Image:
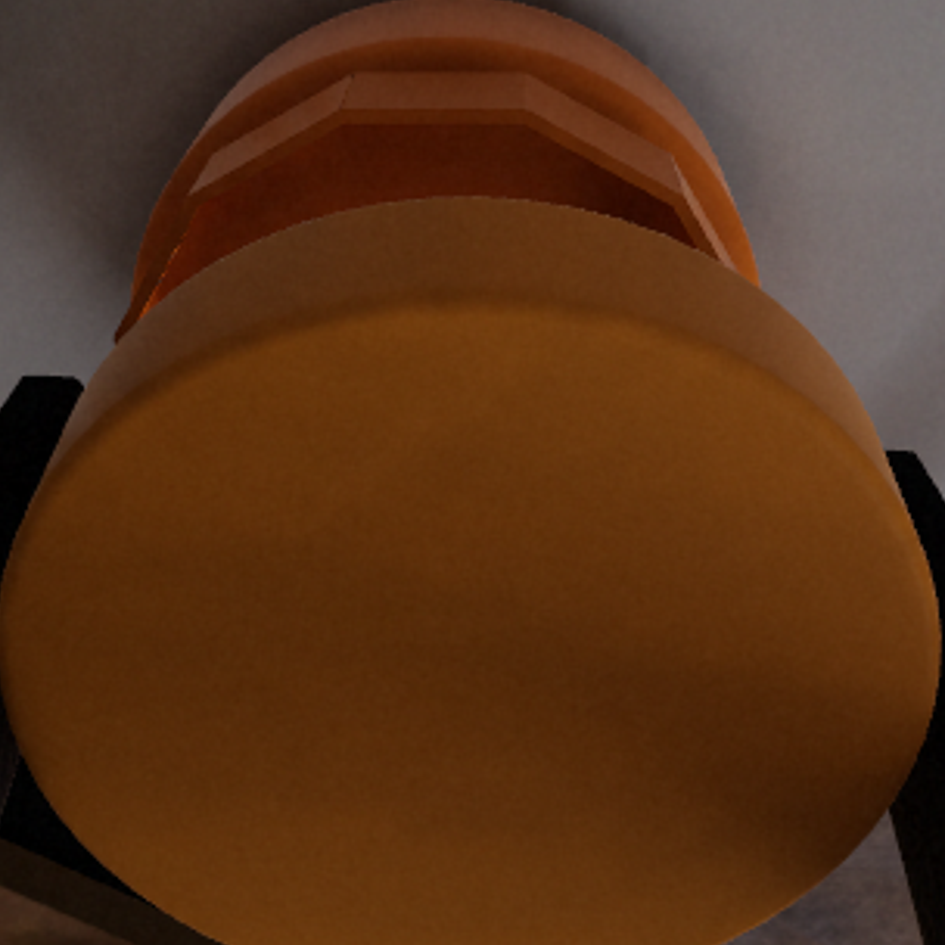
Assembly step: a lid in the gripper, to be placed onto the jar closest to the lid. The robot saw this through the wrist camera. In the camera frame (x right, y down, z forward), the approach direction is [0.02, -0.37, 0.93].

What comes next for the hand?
Swing the lid's back end 5 degrees closer to the camera, pivoting on its leading end. Shift the lid 4 mm left and 3 mm closer to the camera. Then slide it straight on.
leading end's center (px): x=471, y=565
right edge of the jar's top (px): x=767, y=441
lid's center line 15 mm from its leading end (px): x=468, y=693
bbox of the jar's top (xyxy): [118, 107, 766, 675]
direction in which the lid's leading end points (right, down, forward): [0.01, -0.46, 0.89]
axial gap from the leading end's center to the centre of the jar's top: 21 mm
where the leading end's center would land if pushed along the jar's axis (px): x=478, y=440
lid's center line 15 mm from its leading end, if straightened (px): x=464, y=679
